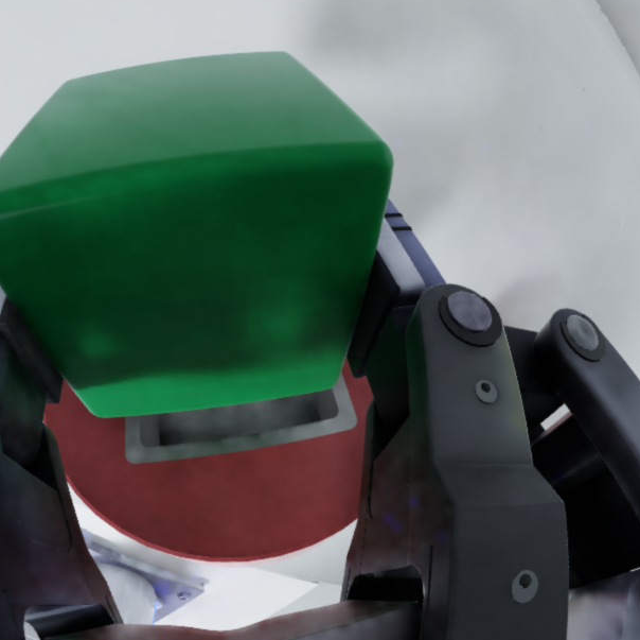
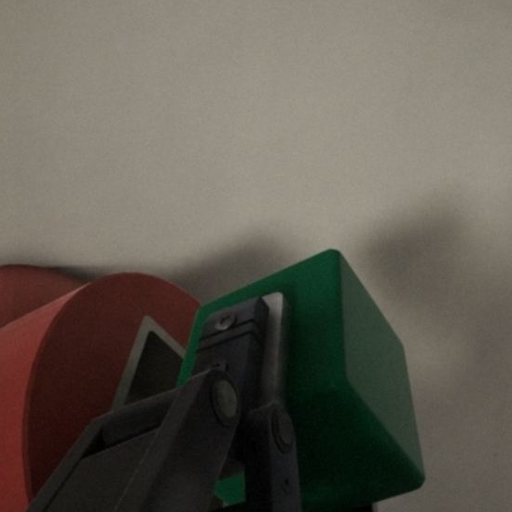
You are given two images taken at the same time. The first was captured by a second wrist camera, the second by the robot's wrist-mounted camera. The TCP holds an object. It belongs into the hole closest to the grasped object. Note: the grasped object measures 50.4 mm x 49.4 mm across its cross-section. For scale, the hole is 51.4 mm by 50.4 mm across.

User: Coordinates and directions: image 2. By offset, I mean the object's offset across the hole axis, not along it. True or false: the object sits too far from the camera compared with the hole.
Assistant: False

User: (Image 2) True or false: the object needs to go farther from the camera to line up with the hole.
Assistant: True
